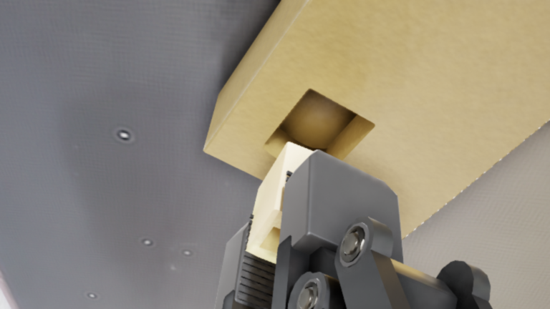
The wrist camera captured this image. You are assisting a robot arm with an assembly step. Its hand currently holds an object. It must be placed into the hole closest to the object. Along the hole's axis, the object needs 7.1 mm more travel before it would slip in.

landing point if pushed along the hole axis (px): (304, 155)

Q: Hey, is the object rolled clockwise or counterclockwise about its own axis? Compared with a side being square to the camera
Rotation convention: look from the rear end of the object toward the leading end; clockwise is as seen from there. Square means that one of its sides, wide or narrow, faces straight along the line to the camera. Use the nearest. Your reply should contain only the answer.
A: clockwise
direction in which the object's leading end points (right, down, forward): [0.15, -0.71, 0.69]

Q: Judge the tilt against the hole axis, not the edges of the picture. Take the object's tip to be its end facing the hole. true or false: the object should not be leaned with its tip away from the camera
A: false

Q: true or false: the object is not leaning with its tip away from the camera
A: true
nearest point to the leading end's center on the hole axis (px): (313, 163)
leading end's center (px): (302, 179)
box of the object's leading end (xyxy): [256, 141, 353, 214]
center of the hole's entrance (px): (315, 138)
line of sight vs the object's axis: 48 deg

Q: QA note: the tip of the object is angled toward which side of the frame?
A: Right

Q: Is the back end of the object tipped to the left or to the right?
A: left

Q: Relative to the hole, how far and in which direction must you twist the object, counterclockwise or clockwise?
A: Twist it 8° clockwise.

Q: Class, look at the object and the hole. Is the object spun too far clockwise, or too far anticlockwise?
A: anticlockwise

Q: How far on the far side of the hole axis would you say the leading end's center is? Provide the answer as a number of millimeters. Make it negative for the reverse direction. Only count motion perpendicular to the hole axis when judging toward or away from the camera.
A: 5
